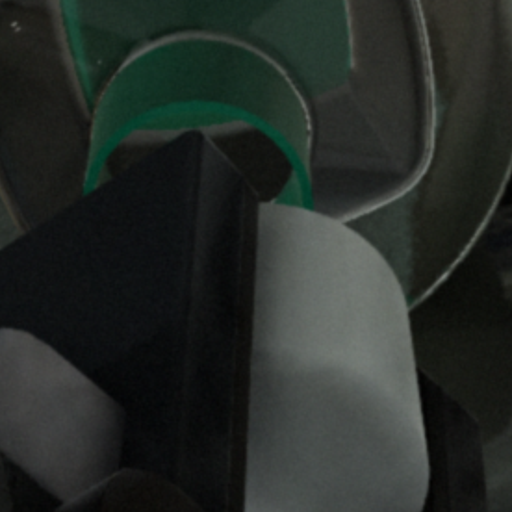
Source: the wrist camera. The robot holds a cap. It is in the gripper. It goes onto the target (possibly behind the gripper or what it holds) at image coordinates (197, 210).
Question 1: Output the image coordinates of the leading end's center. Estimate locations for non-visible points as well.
(252, 333)
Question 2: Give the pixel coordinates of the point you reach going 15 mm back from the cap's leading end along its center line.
(258, 461)
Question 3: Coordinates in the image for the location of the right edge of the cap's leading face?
(408, 331)
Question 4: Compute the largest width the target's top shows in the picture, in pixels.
230 px
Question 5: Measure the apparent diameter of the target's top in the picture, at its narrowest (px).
209 px
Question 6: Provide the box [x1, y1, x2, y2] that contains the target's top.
[83, 102, 314, 313]
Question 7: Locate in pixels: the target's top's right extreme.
(314, 209)
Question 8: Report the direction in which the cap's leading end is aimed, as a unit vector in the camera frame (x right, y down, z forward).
[-0.02, -0.61, 0.79]
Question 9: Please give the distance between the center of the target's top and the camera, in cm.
17.7 cm
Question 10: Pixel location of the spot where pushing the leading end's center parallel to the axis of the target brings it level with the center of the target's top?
(247, 185)
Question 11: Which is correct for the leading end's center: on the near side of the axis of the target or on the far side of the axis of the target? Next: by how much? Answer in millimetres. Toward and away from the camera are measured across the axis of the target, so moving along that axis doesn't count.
Near side, 2.3 mm
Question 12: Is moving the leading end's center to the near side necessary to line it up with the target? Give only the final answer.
No
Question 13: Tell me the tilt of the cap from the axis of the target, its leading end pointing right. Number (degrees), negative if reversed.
-1
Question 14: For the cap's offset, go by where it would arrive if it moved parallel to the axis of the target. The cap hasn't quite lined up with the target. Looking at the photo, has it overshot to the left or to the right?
It has overshot to the right.
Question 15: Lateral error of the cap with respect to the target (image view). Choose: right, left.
Right
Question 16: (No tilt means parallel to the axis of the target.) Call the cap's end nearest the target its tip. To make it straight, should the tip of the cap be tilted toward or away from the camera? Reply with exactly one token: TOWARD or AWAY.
AWAY
